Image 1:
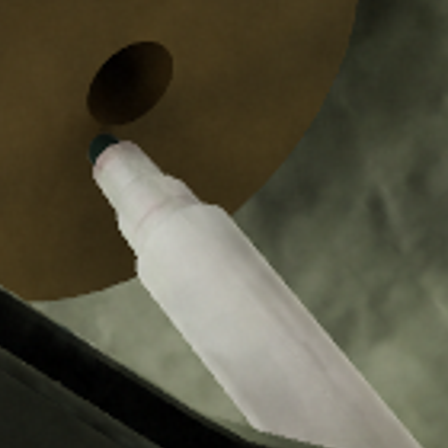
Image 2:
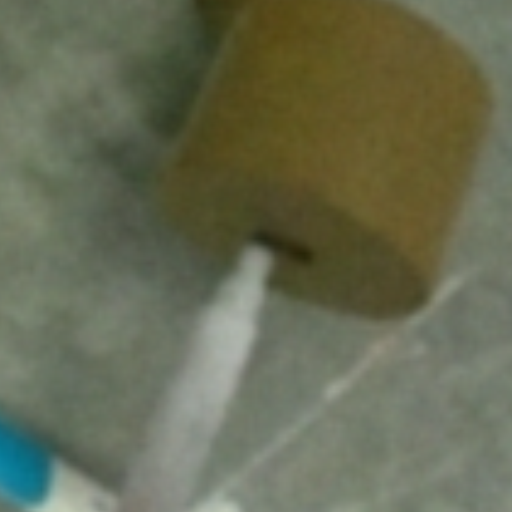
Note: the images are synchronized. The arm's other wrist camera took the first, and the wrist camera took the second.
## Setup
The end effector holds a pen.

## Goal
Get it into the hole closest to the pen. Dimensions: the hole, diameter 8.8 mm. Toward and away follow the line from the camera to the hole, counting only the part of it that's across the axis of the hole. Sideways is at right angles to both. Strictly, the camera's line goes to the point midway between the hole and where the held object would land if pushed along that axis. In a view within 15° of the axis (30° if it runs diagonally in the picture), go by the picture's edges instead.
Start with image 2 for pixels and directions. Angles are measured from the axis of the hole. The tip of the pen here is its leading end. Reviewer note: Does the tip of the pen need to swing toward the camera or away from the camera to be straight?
The tip needs to swing 3° toward the camera.

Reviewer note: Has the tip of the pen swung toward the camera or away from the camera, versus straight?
The tip has swung 3° away from the camera.

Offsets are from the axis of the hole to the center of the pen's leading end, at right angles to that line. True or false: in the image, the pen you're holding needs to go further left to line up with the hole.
False

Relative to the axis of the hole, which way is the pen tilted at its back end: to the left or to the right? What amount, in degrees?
Right, 1°

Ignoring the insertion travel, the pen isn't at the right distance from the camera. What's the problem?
It's too close to the camera.
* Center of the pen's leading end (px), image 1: [98, 140]
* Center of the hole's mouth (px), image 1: [130, 84]
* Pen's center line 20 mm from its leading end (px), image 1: [207, 278]
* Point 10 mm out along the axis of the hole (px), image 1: [190, 148]
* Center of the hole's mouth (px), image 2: [290, 249]
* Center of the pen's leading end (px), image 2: [266, 233]
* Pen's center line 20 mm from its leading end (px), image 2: [219, 344]
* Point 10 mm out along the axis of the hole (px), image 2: [266, 303]
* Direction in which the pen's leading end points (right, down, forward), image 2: [0.39, -0.88, 0.27]
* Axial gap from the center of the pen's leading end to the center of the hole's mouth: 0.5 mm
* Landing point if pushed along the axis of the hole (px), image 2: [267, 231]
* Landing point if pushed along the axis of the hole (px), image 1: [95, 137]

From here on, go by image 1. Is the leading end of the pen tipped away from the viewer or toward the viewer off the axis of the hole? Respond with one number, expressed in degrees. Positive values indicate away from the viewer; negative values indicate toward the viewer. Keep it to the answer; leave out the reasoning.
2

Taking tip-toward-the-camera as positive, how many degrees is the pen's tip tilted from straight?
-2 degrees
